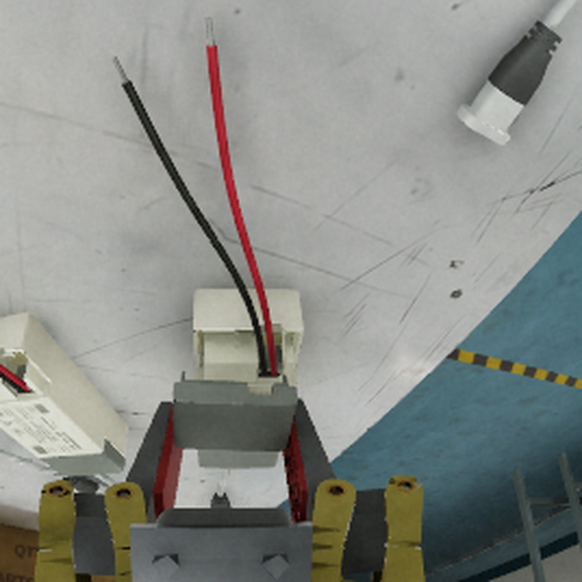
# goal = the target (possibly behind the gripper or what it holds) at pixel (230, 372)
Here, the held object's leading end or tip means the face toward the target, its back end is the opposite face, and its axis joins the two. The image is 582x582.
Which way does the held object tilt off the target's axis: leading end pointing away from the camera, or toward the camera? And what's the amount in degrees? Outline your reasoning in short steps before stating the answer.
If it were straight, the held object would be seen about 59° from end-on
It's seen about 47° from end-on
Its back end leans 59 - 47 = 12° toward the camera, so its leading end points away from the camera
So: 12° away

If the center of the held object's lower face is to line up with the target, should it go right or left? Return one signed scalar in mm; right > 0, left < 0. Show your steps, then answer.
Leading end at [232, 393], target at [230, 372]
Gap along the axis ≈ 12.4 mm
Pushed straight on, it lands at [231, 364]
Its miss has a component of 1.7 px right
Scale that way ≈ 2.7 px/mm
Offset = 1.7 / 2.7 = 0.6 mm
So: -0.6

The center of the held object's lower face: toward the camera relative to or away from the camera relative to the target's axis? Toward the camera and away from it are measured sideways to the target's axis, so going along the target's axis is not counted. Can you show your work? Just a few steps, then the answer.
Leading end at [232, 393], target at [230, 372]
Gap along the axis ≈ 12.4 mm
Pushed straight on, it lands at [231, 364]
Its miss has a component of 8.7 px toward the camera
Scale that way ≈ 1.51 px/mm
Offset = 8.7 / 1.51 = 5.8 mm
So: toward

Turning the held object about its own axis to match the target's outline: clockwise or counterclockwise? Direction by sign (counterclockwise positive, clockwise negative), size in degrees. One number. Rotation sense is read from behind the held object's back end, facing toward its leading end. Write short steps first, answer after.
Across its leading end, its midline runs from [181, 391] to [282, 394]
Matched to the target, that would run from [181, 392] to [282, 392]
So it's rolled about 3° clockwise
So: +3

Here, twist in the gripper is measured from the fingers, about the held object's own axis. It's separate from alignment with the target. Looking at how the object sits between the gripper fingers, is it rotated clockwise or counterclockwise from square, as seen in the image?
Clockwise

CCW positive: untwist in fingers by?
+5°
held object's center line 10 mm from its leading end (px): [232, 414]
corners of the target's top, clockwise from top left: [203, 363], [257, 363], [255, 382], [203, 382]
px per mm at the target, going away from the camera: 1.5
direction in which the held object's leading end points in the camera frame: [0.04, -0.63, 0.77]
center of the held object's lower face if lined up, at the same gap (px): [230, 401]
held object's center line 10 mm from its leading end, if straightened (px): [232, 417]
